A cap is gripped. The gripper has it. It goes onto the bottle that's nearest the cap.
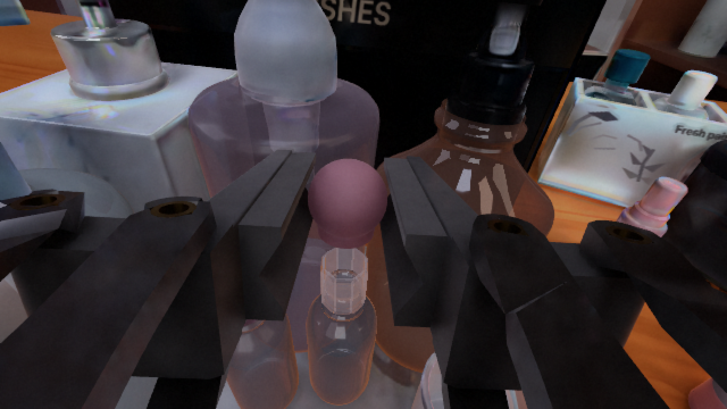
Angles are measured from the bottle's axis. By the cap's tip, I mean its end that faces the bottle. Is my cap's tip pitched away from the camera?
No.

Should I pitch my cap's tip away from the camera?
Yes.
